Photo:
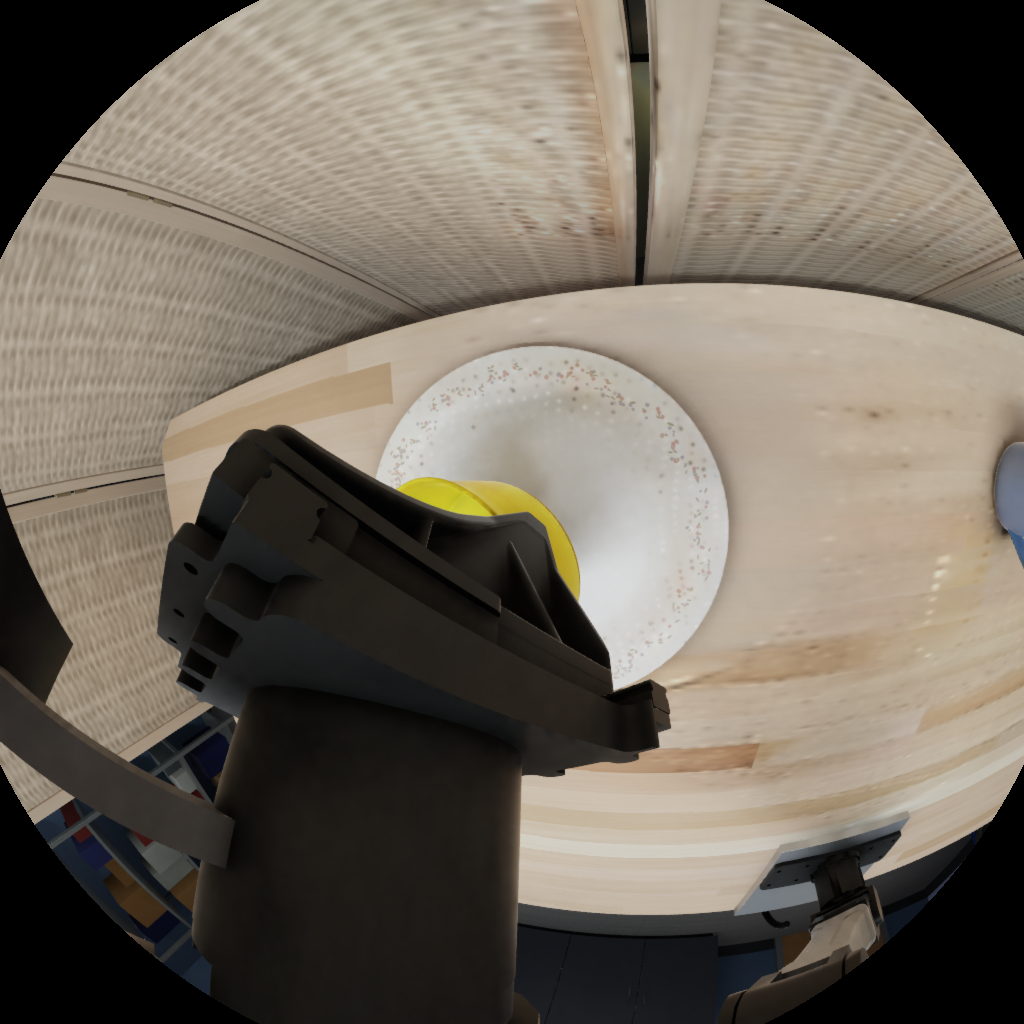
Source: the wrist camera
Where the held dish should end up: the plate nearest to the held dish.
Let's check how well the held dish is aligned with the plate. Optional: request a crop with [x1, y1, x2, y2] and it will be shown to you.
[210, 190, 830, 810]
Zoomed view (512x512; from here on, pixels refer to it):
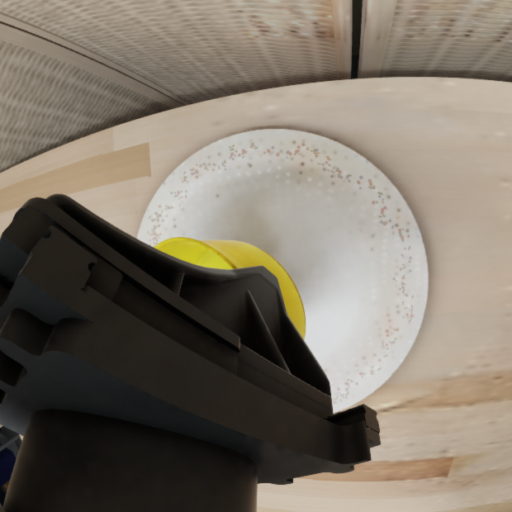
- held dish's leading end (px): [244, 311]
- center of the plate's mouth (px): [266, 294]
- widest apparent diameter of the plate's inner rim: 283 px
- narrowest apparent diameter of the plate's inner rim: 269 px
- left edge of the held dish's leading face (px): [196, 296]
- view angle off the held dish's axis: 45 degrees
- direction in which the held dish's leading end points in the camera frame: [0.61, -0.23, 0.76]
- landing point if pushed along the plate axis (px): [262, 292]

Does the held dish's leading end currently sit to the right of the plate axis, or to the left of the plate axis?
left

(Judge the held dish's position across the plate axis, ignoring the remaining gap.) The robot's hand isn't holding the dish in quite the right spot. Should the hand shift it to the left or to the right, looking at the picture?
It should shift it to the right.

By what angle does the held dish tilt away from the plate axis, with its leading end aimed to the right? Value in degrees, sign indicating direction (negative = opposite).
22

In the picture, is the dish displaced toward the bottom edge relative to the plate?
No

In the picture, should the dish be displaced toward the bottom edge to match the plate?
Yes

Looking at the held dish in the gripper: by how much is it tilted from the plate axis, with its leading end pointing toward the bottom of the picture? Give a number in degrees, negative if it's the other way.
-4

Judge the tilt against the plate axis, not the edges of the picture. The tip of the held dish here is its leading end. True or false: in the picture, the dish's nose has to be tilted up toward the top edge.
False
